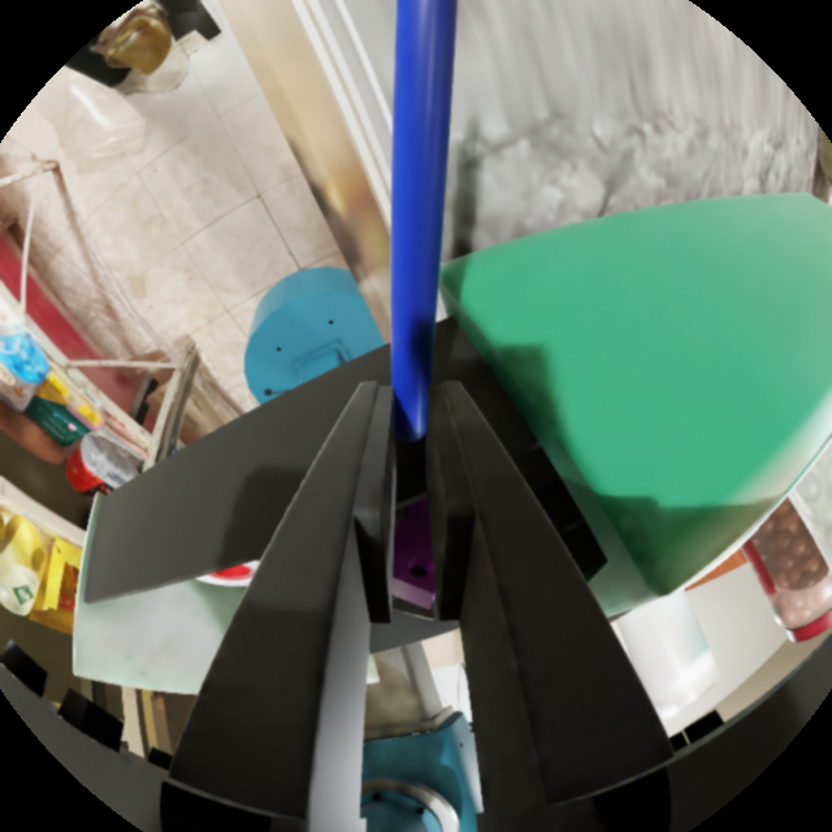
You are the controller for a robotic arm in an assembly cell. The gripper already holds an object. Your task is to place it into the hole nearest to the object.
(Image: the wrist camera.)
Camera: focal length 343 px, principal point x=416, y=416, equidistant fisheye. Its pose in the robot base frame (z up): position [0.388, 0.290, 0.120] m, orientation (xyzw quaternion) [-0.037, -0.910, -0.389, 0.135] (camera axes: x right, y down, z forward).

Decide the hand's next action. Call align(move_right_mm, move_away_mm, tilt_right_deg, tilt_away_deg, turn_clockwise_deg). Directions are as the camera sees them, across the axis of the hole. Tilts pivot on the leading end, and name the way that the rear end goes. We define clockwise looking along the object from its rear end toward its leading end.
align(6.8, -2.1, 0, 0, 0)
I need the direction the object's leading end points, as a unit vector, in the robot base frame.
[0.00, 1.00, 0.01]
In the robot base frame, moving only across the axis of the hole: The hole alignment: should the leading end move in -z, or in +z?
+z
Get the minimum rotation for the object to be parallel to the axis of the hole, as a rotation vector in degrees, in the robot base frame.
[0, 0, 0]
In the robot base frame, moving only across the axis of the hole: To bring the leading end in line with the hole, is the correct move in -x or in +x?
-x
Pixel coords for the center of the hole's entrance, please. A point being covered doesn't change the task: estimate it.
x=419, y=566
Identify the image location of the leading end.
x=409, y=433
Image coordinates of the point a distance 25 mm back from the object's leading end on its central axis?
x=412, y=346
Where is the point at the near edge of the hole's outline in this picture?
x=419, y=576
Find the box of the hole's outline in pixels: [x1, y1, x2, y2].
[408, 555, 431, 576]
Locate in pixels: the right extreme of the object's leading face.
x=425, y=434
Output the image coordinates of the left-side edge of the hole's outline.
x=408, y=565
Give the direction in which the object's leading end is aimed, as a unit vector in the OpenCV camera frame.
[-0.04, 0.70, 0.72]
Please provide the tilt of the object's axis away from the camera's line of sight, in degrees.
41
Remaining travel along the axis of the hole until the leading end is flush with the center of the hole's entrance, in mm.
87.9 mm
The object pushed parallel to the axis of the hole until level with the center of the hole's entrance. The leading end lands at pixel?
x=405, y=560
